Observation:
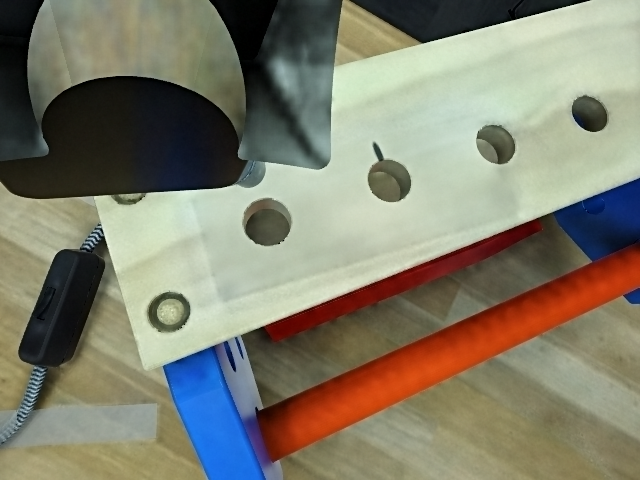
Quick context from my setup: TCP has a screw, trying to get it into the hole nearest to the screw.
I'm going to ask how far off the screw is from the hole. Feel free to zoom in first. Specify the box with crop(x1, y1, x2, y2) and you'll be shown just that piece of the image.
crop(170, 110, 330, 270)
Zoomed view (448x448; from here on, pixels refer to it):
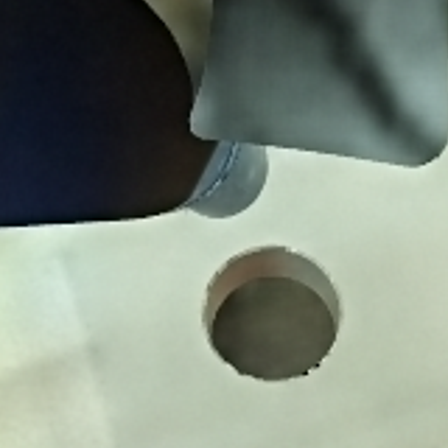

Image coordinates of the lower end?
(226,172)

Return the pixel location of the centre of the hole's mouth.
(273,313)

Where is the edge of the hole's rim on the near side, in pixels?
(279,379)

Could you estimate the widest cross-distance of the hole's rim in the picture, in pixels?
136

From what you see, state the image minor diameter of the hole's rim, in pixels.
130

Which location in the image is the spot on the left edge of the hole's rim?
(204,318)

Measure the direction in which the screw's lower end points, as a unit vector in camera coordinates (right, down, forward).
[0.29, 0.12, 0.95]

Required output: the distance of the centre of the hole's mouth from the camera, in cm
10.8 cm

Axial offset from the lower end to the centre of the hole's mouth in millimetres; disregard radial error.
Unclear from nearly end-on: roughly 24 to 36 mm. A side view would settle it.

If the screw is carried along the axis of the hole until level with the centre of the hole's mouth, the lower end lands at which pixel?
(241,284)

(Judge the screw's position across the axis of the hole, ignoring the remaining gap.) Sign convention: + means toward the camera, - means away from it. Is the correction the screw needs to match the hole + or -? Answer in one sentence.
The correction is +.

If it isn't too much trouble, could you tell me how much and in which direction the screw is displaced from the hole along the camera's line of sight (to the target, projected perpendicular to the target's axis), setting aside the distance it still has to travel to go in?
3.4 mm away from the camera

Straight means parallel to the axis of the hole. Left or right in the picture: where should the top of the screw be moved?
Right

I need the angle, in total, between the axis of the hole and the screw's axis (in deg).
25
